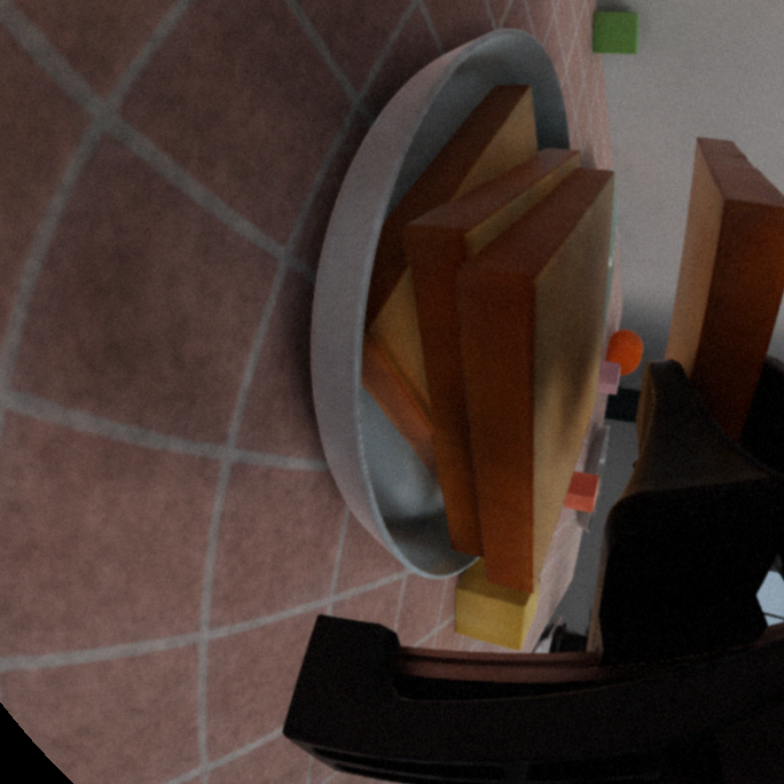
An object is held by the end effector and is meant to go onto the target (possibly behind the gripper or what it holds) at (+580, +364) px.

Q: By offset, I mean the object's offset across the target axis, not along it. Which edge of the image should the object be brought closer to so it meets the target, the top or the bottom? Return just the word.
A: bottom

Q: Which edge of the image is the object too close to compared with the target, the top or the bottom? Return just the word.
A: top

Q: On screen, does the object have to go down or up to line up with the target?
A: Down
